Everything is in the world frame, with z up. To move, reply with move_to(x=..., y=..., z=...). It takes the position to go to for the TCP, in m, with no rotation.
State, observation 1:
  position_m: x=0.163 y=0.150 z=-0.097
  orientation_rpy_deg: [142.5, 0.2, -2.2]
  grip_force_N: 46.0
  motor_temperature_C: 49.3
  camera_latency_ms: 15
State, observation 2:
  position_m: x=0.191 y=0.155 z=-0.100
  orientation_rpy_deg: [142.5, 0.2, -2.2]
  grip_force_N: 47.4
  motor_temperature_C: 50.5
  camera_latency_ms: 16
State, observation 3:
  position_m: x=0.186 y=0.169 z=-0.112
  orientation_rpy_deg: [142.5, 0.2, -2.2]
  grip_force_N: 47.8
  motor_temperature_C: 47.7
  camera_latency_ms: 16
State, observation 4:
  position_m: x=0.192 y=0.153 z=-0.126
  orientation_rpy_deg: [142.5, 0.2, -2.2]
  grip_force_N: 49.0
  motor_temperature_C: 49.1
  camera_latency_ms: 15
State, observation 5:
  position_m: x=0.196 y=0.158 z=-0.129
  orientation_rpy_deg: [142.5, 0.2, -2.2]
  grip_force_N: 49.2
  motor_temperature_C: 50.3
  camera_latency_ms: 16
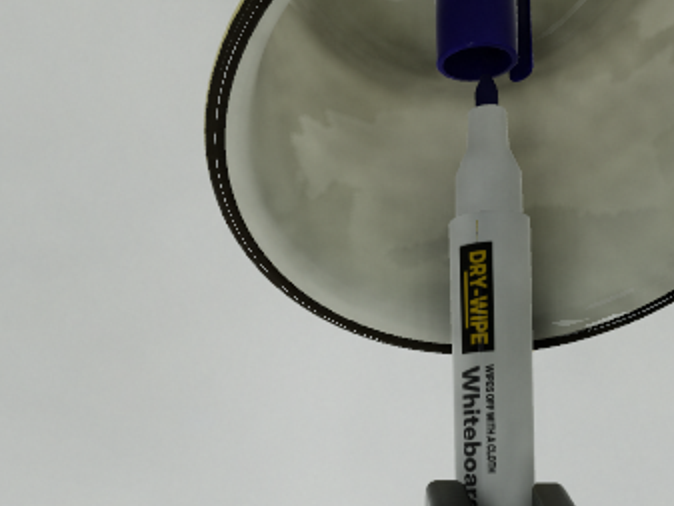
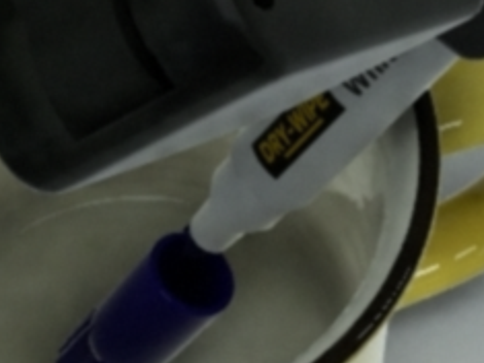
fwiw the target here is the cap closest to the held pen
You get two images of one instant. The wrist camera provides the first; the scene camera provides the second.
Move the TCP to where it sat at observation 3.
move_to(x=0.186, y=0.169, z=-0.112)
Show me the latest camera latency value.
16 ms
